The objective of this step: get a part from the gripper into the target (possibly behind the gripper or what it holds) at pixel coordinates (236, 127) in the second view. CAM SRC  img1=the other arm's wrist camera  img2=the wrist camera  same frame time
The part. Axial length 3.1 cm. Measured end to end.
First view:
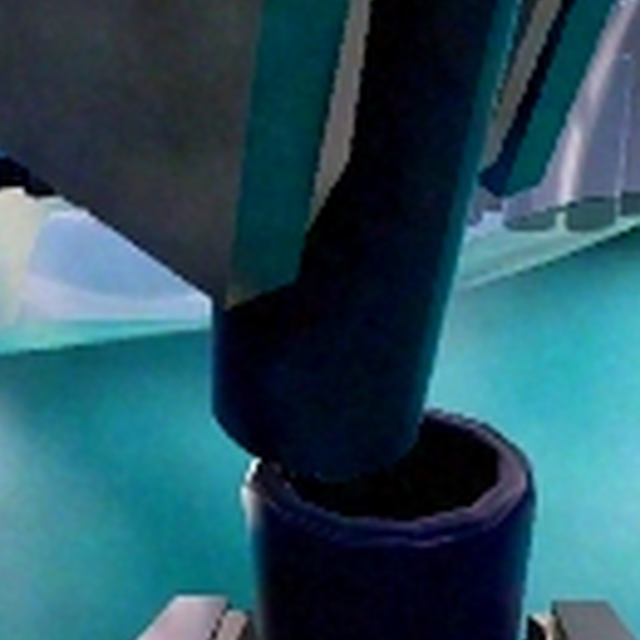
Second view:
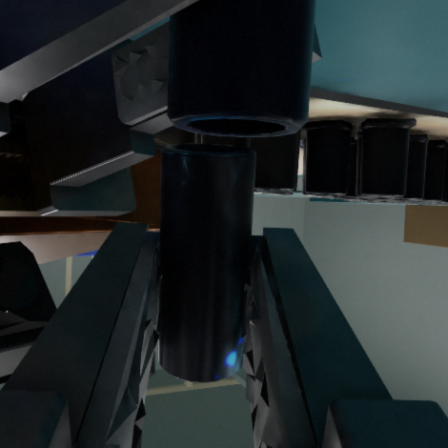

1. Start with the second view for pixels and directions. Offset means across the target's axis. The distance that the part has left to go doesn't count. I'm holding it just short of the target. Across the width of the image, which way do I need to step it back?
To the right.
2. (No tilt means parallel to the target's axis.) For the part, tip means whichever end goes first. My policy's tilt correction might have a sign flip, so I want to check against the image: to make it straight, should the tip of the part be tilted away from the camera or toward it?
The tip should be tilted away from the camera.
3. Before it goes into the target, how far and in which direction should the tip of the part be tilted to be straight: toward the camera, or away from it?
12° away from the camera
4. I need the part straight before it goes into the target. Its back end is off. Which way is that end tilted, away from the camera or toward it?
Away from the camera.
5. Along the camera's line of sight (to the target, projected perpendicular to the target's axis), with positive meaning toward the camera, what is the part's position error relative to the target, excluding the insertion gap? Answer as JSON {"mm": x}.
{"mm": 3.2}
